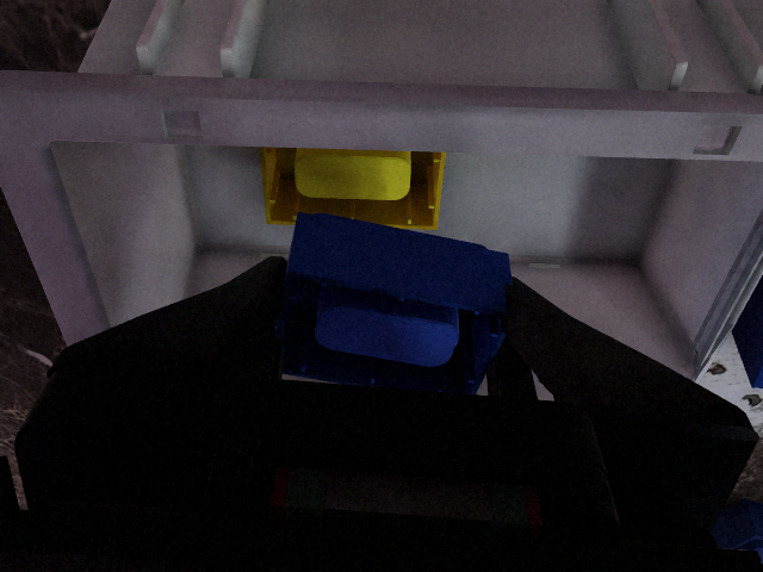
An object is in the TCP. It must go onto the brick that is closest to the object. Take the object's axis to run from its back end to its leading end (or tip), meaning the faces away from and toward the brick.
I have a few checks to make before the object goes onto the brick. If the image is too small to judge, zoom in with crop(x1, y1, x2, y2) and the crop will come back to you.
crop(190, 0, 630, 440)
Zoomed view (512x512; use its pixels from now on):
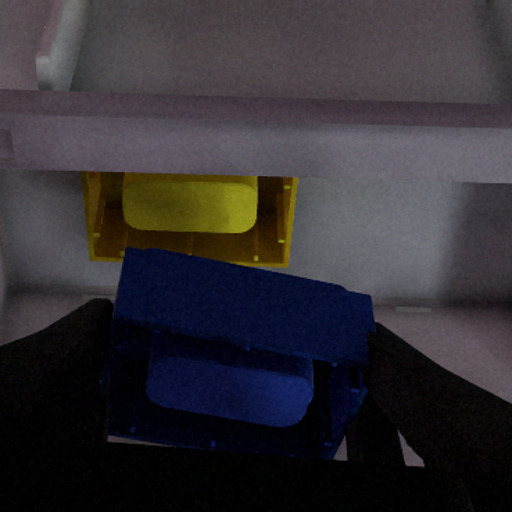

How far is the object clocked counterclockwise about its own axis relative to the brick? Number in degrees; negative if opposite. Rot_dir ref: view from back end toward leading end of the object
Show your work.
Across its leading end, its midline runs from (128, 294) to (332, 333)
Matched to the brick, that would run from (127, 309) to (336, 318)
So it's rolled about 11° clockwise
Answer: -11

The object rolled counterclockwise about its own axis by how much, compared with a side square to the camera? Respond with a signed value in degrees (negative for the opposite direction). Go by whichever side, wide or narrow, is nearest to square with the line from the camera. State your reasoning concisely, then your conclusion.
Across its leading end, its midline runs from (128, 294) to (332, 333)
Square to the camera, that would run from (127, 310) to (336, 317)
So it's rolled about 12° clockwise
Answer: -12

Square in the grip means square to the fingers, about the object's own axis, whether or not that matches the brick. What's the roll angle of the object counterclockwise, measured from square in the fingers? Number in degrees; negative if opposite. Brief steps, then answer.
Across its leading end, its midline runs from (128, 294) to (332, 333)
Square in the fingers, that would run from (127, 305) to (335, 322)
So it's rolled about 8° clockwise
Answer: -8

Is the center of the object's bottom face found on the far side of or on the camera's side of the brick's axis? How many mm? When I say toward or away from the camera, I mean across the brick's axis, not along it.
0.6 mm to the camera's side

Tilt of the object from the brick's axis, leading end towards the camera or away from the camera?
away

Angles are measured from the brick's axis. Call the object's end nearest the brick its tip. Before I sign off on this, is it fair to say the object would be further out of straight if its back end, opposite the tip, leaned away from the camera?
No

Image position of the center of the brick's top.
(189, 213)

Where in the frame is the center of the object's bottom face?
(232, 314)

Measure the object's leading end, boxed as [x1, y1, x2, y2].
[118, 243, 353, 376]

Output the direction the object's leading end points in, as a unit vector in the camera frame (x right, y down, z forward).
[0.03, -0.69, 0.72]

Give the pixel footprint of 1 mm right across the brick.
4.4

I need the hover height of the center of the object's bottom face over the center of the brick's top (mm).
31.5

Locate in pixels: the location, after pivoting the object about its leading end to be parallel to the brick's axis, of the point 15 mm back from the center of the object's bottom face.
(231, 370)

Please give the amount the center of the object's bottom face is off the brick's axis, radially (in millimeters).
10.1
